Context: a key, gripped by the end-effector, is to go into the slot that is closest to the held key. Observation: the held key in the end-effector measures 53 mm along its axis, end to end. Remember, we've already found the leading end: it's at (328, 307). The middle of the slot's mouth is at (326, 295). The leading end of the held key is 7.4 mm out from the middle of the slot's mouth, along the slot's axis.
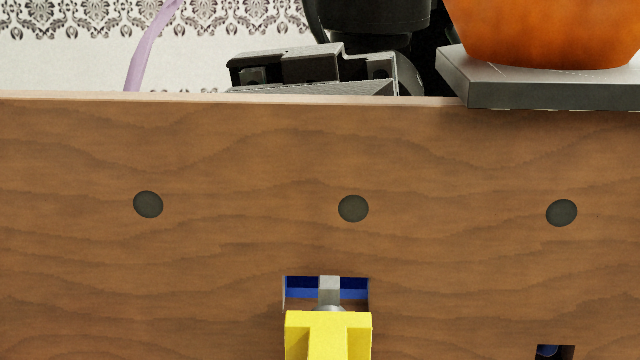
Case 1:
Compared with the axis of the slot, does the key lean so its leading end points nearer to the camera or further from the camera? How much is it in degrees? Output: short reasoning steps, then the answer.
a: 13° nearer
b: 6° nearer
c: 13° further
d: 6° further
Leading end at (328, 307)
10 mm back along its center line: (328, 344)
If it were straight, that would be at (328, 339)
The difference has a component of 4.5 px further from the camera
At about 4.56 px/mm, that's 4.5 / 4.56 = 1.0 mm
Its rear end leans asin(1.0 / 10) = 6° that way, so its leading end points nearer to the camera
Answer: b
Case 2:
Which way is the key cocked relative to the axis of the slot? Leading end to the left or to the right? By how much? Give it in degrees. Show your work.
Leading end at (328, 307)
10 mm back along its center line: (328, 344)
If it were straight, that would be at (328, 339)
The difference has a component of 0.2 px to the right
At about 5.56 px/mm, that's 0.2 / 5.56 = 0.0 mm
Its rear end leans asin(0.0 / 10) = 0° that way
Answer: 0°
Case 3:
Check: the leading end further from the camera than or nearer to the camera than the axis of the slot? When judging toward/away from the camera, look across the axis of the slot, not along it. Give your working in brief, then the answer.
Leading end at (328, 307), slot at (326, 295)
Gap along the axis ≈ 7.4 mm
Pushed straight in, it lands at (329, 286)
Its miss has a component of 8.8 px nearer to the camera
Scale that way ≈ 4.14 px/mm
Offset = 8.8 / 4.14 = 2.1 mm
Answer: Nearer
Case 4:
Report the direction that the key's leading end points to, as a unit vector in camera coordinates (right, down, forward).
[0.02, -0.48, 0.88]
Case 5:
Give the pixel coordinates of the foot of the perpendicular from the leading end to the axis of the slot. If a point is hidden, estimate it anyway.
(325, 316)
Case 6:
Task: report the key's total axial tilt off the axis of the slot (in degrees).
6
